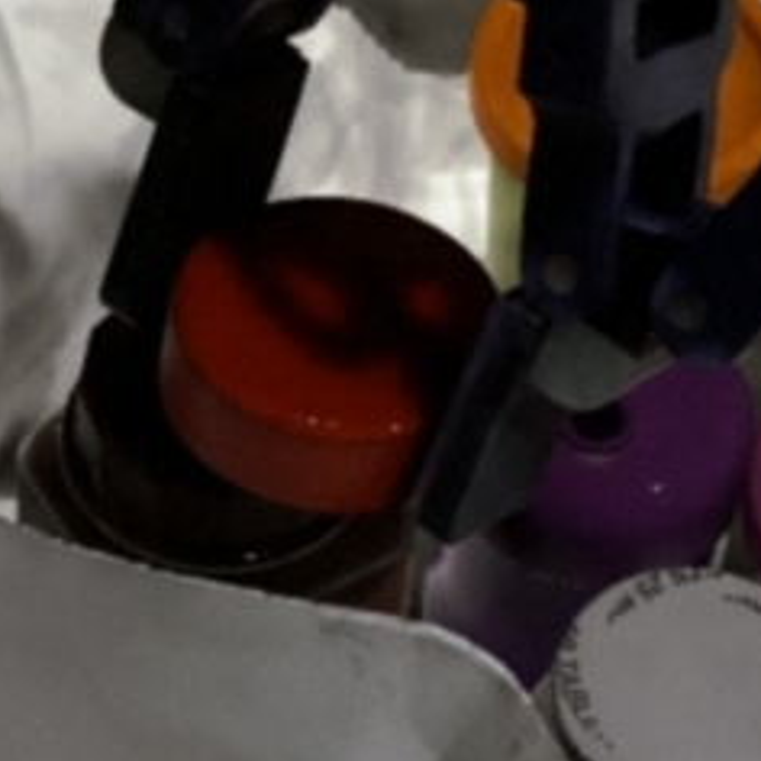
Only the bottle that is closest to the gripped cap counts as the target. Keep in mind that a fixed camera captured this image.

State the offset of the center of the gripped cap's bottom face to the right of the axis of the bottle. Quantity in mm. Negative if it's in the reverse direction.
13.8
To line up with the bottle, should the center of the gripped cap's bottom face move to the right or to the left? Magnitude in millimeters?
13.8 mm left
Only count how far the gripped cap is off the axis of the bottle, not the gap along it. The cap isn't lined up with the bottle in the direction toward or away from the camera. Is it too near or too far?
Too near
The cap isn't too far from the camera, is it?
No, it isn't.
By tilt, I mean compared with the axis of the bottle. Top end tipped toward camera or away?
away
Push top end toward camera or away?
toward
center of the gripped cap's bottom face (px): [328, 387]
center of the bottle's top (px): [222, 380]
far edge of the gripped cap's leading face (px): [335, 270]
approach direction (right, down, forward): [-0.08, 0.63, 0.77]
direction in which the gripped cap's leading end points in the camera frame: [-0.14, 0.74, 0.66]
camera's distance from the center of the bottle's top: 61.8 cm
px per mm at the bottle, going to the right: 7.6
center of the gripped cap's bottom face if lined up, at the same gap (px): [224, 347]
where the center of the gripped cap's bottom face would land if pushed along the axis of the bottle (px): [325, 419]
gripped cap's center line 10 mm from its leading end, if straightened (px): [332, 341]
